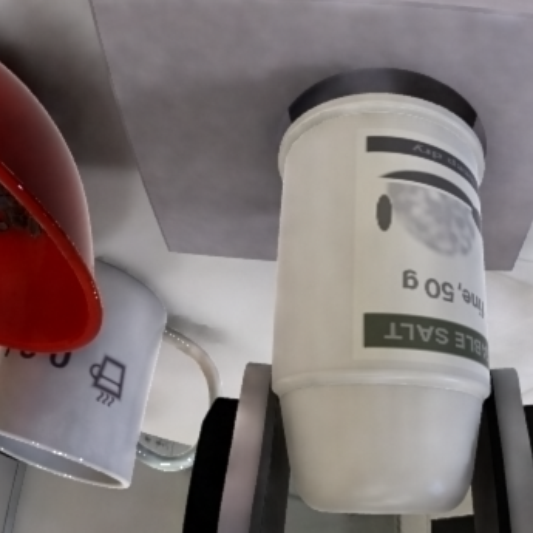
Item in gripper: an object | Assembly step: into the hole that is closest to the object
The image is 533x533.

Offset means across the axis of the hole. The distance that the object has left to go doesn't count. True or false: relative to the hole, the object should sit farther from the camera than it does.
True

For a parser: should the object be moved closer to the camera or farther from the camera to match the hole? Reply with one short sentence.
It should be moved farther from the camera.

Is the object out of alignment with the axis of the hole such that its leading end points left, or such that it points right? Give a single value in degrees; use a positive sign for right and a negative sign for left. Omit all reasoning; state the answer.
0

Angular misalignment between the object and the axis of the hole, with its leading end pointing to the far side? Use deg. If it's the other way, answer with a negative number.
-8

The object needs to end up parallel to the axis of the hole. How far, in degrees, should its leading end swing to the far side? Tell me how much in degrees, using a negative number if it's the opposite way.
8

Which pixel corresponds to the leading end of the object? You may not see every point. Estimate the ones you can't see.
(381, 164)

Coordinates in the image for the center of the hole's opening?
(381, 155)

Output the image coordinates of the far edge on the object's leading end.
(379, 218)

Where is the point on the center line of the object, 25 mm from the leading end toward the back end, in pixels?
(378, 265)

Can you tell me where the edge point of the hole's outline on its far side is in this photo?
(379, 221)

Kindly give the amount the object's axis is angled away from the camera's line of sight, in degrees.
53

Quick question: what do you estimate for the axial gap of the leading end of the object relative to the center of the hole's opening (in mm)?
6.3

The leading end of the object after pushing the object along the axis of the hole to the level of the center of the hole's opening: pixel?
(381, 145)

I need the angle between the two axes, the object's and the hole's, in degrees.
8
